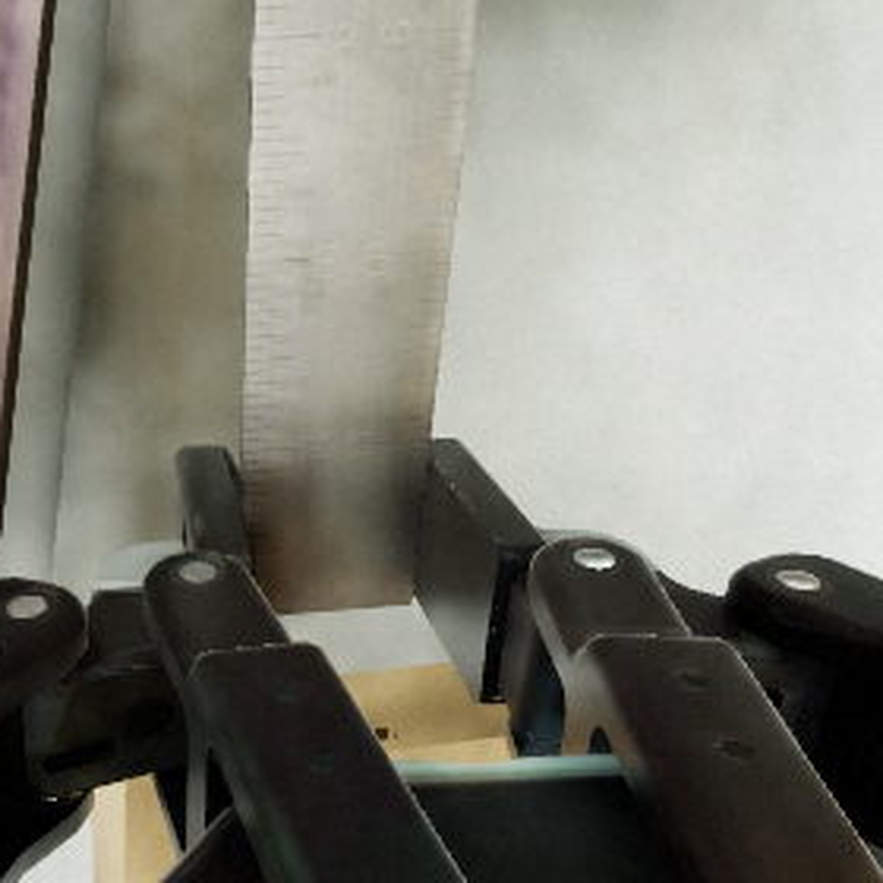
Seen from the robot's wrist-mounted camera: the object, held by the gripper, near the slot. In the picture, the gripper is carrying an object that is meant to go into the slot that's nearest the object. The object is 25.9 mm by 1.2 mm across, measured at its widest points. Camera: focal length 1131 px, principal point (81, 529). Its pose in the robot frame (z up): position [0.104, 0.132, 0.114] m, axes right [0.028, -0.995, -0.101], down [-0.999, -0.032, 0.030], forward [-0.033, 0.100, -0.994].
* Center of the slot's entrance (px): (314, 742)
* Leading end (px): (323, 610)
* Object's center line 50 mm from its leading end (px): (348, 268)
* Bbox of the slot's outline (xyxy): [228, 726, 398, 759]
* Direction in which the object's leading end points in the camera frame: [0.04, 0.89, 0.46]
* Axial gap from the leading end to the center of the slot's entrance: 29.7 mm
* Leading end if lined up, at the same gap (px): (327, 579)
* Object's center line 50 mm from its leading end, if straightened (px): (352, 262)
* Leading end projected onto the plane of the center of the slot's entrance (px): (309, 780)
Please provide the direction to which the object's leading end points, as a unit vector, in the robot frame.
[-0.90, -0.02, -0.44]
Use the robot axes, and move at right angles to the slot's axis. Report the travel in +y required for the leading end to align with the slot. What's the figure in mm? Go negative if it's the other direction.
-1.6
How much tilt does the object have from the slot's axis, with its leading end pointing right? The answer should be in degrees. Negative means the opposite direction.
1
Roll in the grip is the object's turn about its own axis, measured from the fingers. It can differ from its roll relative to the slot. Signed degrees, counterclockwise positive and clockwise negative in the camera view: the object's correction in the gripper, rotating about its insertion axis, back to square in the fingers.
-5°
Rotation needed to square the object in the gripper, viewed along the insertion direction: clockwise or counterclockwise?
Clockwise
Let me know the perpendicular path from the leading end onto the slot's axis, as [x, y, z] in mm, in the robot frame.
[3.9, -1.6, -10.0]
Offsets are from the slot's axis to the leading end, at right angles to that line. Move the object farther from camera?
Yes
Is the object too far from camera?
No
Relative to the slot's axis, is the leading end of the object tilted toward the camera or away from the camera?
Away
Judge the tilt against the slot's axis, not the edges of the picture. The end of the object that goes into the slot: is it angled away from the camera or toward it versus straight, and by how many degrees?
Away from the camera, 5°
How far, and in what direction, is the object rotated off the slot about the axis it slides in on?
6 degrees clockwise
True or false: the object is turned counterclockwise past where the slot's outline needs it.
False
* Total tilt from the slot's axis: 5 deg
